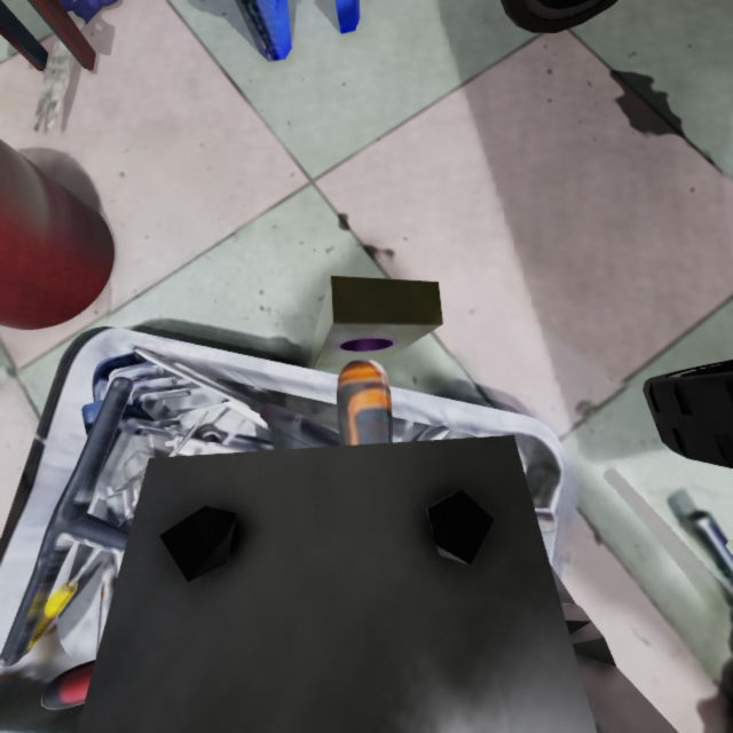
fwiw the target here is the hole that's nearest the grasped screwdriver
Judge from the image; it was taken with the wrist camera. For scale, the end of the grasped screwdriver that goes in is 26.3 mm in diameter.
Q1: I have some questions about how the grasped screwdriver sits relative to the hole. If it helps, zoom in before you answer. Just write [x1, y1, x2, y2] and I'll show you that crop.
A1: [280, 300, 450, 470]
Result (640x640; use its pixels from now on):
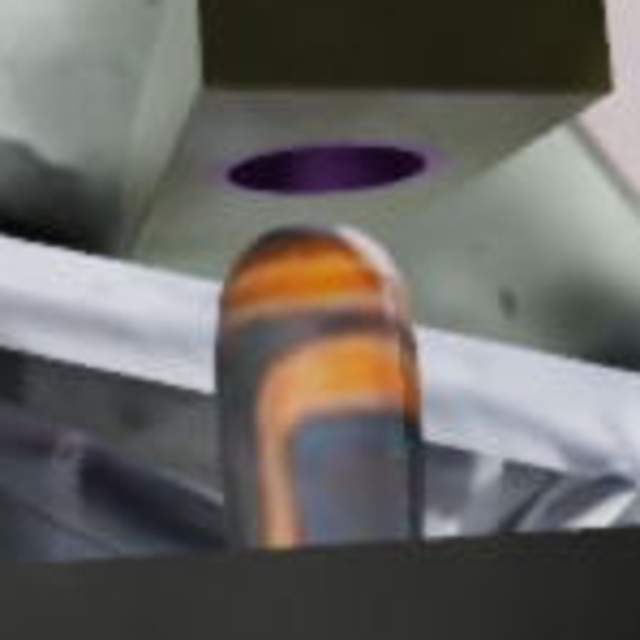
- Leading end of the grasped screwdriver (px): [308, 230]
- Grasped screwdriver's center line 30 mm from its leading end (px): [321, 446]
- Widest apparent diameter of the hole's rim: 202 px
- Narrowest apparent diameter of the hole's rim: 47 px
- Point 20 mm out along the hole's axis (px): [335, 311]
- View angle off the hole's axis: 76.8 deg
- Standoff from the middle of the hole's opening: 8.3 mm
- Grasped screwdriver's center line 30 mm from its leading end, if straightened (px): [321, 447]
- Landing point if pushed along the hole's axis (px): [305, 172]
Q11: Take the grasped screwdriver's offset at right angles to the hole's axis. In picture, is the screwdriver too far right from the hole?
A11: No
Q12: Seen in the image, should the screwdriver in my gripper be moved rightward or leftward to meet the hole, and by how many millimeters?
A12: Rightward, 3.1 mm
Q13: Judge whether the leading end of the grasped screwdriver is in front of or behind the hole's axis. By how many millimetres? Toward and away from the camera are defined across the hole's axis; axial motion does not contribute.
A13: Hard to tell from this view: probably between 4.0 mm in front and 8.0 mm behind. A closer look or another angle would help.
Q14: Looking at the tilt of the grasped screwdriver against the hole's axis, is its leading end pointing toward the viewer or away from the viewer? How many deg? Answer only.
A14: Away, 5.8 deg
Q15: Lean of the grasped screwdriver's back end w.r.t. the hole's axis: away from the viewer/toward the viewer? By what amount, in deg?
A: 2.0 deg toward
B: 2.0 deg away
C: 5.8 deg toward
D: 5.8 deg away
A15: C
